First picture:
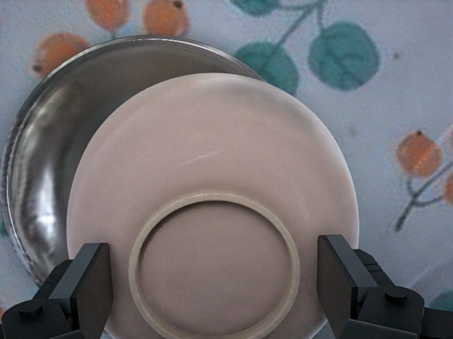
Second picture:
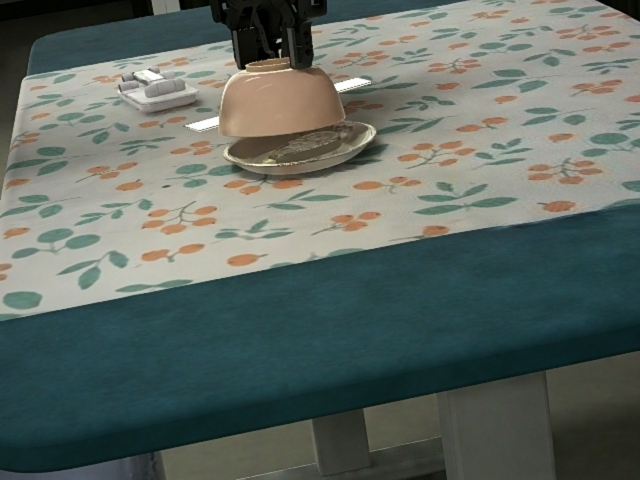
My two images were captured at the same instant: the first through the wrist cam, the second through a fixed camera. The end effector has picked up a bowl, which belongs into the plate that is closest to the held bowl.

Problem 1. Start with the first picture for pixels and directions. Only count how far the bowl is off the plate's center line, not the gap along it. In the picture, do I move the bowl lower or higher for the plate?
Move it higher in the picture.
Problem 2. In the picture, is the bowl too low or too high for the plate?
It's too low in the picture.
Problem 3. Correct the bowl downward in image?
No
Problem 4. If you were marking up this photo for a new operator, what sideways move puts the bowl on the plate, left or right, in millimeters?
Left, 27.3 mm
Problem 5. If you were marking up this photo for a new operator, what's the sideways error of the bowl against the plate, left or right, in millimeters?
Right, 27.3 mm
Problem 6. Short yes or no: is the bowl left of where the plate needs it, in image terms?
No
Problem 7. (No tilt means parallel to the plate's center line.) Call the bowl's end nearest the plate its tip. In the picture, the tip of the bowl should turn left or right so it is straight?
right
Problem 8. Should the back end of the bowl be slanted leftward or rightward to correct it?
It should be slanted leftward.
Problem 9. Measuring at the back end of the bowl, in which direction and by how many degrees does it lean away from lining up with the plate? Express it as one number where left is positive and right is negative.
-3°
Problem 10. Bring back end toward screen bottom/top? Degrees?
Toward screen top, 5°
